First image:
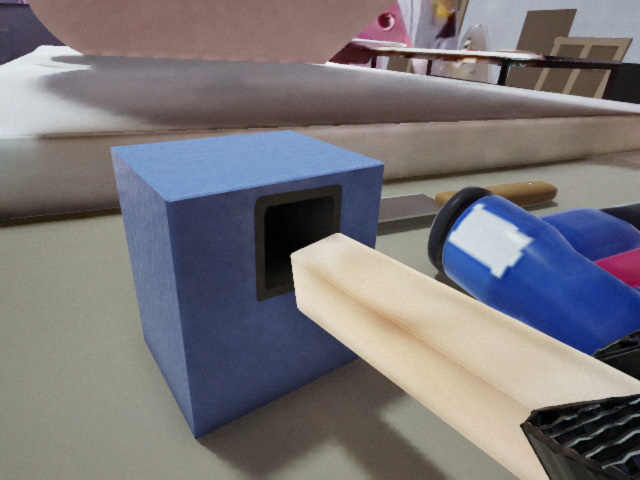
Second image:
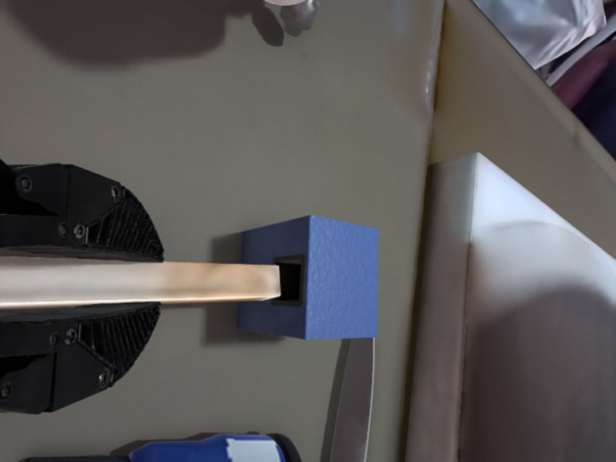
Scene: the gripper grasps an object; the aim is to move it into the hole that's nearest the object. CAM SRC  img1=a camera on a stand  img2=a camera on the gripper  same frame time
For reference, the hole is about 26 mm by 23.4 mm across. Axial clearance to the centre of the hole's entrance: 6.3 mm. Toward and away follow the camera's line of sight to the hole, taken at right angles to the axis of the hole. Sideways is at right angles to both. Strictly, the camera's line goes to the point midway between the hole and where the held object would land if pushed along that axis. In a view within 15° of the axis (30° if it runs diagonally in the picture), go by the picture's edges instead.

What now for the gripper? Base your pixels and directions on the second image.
Tilt the object's rear end 3 degrees toward the top of the picture, pivoting on its leading end. Roll it 9 degrees clockwise, as seen from its rear end. Shift the object 2.2 mm toward the top of the picture and 6.4 mm to the near side. Then slide it straight in.
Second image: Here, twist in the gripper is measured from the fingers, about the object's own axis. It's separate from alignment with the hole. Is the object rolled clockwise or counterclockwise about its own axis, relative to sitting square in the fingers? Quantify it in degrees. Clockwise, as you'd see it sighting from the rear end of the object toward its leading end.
Counterclockwise, 10 degrees
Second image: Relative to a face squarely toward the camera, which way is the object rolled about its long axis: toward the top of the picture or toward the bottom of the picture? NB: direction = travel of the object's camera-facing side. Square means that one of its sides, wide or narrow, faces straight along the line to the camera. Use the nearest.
Up
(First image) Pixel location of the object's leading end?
[317, 269]
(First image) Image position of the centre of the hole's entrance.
[300, 242]
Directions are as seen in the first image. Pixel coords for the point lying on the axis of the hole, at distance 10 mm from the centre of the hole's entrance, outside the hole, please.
[320, 255]
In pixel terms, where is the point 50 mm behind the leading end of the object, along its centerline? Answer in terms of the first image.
[469, 370]
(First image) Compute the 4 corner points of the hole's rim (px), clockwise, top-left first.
[263, 207], [334, 193], [329, 270], [265, 291]
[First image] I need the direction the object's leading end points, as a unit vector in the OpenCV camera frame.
[-0.63, -0.37, 0.68]
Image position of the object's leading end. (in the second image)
[271, 283]
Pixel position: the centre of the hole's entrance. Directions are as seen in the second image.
[287, 280]
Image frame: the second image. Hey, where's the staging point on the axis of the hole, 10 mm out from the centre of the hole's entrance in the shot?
[272, 279]
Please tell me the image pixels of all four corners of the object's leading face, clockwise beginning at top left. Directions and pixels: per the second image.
[261, 271], [279, 265], [282, 295], [263, 300]
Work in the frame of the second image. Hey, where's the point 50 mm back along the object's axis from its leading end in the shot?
[188, 282]
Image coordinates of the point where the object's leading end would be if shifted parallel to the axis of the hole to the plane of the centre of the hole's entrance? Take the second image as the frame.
[280, 283]
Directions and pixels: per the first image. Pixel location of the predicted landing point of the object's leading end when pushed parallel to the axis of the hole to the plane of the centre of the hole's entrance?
[304, 260]
